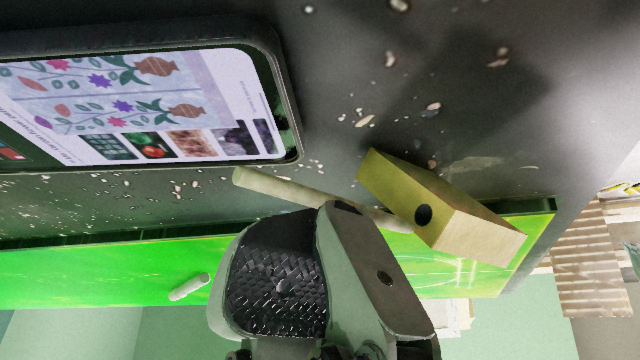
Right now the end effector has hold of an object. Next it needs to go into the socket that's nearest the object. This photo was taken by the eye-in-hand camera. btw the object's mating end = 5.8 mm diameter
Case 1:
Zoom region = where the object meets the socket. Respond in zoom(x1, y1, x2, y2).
zoom(350, 180, 450, 280)
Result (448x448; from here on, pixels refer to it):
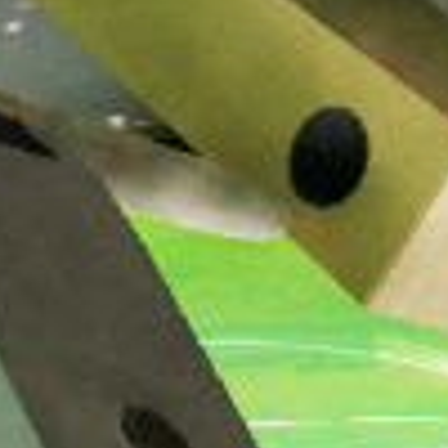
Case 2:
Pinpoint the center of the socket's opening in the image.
[328, 157]
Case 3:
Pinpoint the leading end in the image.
[281, 219]
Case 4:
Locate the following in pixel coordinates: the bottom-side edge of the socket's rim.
[314, 204]
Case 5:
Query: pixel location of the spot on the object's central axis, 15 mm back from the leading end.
[150, 179]
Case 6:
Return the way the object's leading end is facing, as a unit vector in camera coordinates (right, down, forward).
[0.81, 0.28, 0.52]
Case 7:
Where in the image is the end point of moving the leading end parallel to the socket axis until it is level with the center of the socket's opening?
[293, 223]
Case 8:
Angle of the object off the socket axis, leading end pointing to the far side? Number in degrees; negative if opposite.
0
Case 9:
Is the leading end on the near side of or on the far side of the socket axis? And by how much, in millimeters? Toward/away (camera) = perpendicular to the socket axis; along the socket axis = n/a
1.5 mm to the far side
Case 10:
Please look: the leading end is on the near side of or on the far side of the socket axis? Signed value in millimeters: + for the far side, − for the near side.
1.5
